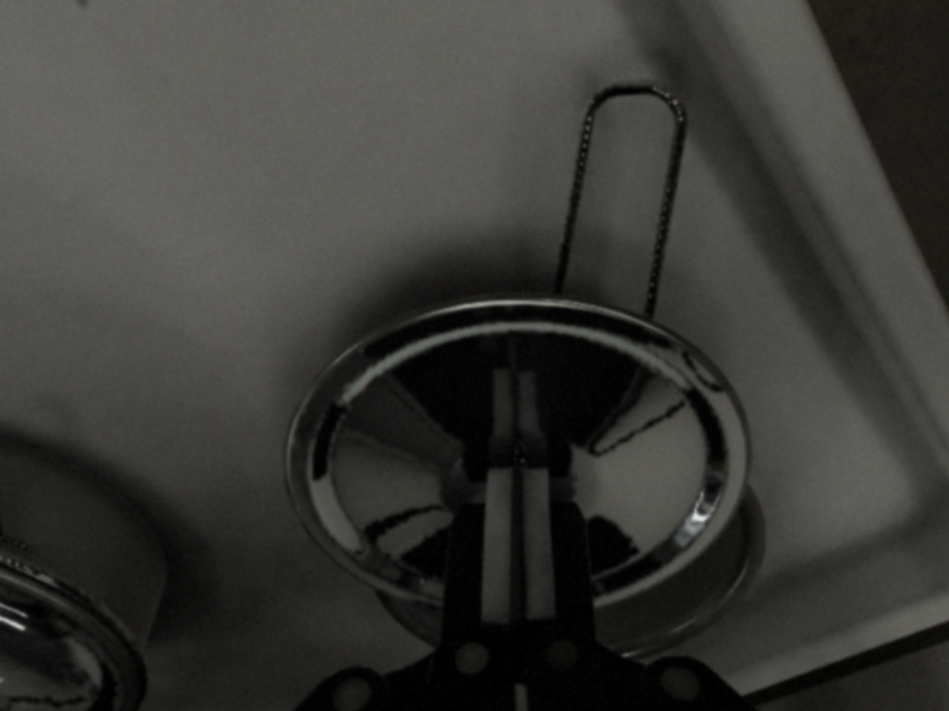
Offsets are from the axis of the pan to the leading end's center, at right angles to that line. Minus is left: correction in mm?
9.8 mm
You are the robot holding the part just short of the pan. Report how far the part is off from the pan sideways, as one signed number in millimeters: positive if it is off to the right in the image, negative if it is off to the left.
-9.8 mm
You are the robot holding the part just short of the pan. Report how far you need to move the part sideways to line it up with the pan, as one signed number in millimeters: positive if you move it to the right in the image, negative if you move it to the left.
+9.8 mm
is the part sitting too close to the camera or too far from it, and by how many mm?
too close to the camera, 35.2 mm
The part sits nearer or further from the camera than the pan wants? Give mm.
Nearer, 35.2 mm.
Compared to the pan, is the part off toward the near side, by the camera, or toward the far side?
Toward the near side, 35.2 mm.
